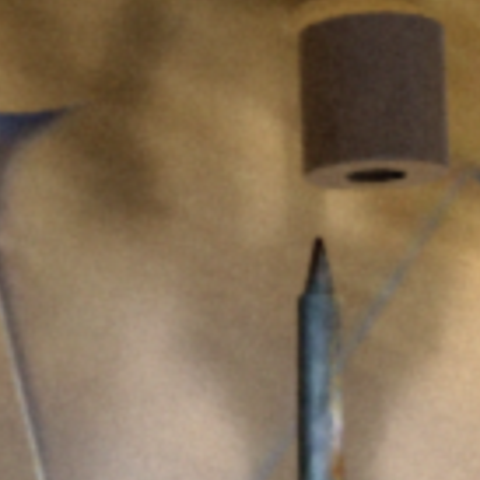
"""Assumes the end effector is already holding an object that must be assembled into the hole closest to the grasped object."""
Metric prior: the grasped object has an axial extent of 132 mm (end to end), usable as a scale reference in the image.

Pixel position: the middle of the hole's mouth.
(376, 175)
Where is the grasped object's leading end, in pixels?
(318, 236)
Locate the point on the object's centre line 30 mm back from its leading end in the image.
(326, 440)
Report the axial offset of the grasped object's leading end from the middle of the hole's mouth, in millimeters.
8.6 mm
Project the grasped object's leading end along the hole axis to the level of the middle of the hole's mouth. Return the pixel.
(315, 178)
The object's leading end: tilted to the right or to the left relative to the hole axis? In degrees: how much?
left, 0.2 degrees
